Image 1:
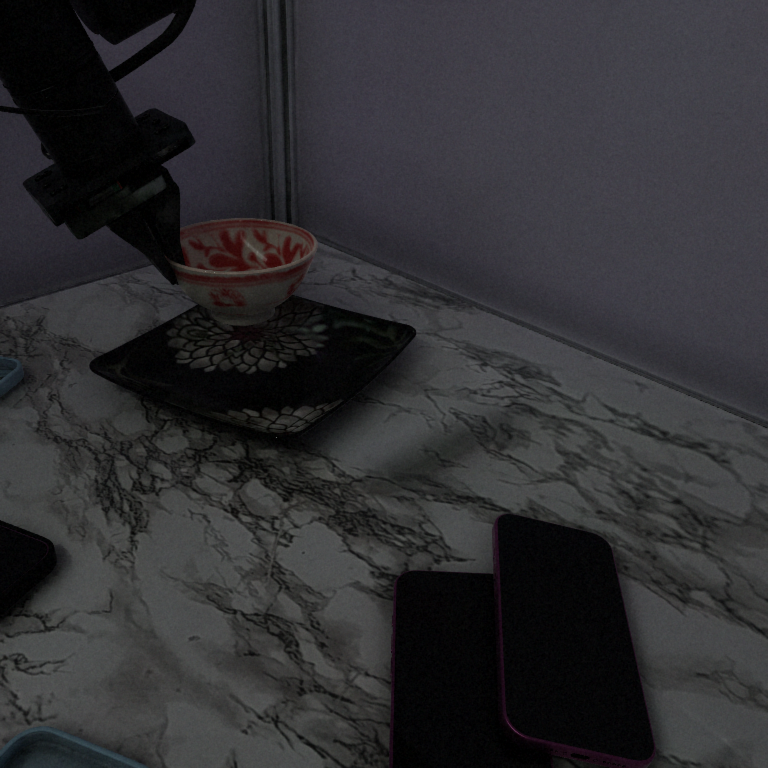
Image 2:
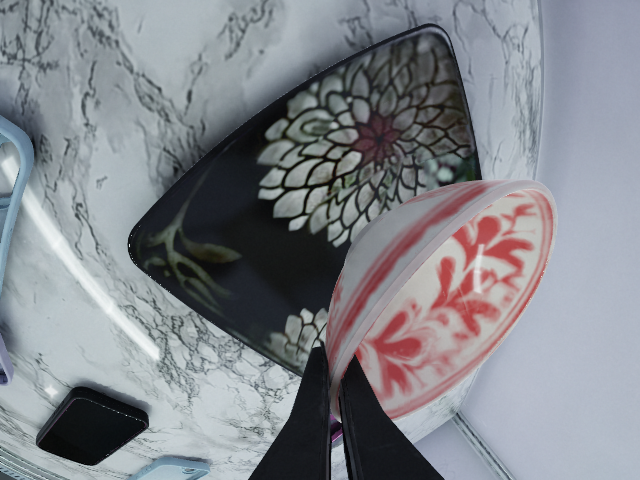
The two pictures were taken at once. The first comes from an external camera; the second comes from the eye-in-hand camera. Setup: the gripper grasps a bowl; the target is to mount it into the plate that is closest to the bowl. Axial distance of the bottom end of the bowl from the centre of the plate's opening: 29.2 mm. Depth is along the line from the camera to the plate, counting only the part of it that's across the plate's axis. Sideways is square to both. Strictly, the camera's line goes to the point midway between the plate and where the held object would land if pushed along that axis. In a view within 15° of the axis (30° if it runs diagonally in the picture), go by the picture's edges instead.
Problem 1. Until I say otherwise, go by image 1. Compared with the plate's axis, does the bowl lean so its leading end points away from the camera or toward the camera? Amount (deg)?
Toward, 1 degree
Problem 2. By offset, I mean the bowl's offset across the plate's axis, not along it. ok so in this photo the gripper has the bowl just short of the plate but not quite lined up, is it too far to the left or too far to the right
too far to the left
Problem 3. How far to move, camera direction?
9 mm toward the camera.
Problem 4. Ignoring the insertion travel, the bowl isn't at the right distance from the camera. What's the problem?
It's too far from the camera.
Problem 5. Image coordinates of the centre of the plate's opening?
[261, 349]
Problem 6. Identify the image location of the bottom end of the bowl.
[243, 312]
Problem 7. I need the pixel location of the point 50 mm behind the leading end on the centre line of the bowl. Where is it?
[239, 251]
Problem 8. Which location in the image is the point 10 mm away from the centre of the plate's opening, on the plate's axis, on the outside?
[261, 338]
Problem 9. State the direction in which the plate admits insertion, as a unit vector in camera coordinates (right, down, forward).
[-0.03, 0.86, 0.52]
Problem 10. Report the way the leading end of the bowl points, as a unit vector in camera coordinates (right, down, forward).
[-0.03, 0.86, 0.50]
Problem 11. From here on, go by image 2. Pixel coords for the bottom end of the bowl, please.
[387, 254]
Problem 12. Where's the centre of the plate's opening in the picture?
[368, 242]
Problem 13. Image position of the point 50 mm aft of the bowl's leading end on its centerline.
[458, 319]
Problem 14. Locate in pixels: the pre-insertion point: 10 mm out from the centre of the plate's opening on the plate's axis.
[377, 251]
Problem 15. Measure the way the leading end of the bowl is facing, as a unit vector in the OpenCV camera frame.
[-0.42, -0.48, 0.77]
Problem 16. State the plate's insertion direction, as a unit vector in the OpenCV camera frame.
[-0.41, -0.49, 0.77]
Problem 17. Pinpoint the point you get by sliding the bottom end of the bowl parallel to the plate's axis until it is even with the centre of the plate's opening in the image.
[357, 226]
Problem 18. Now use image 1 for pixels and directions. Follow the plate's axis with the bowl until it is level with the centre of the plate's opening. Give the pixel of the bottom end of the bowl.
[245, 345]
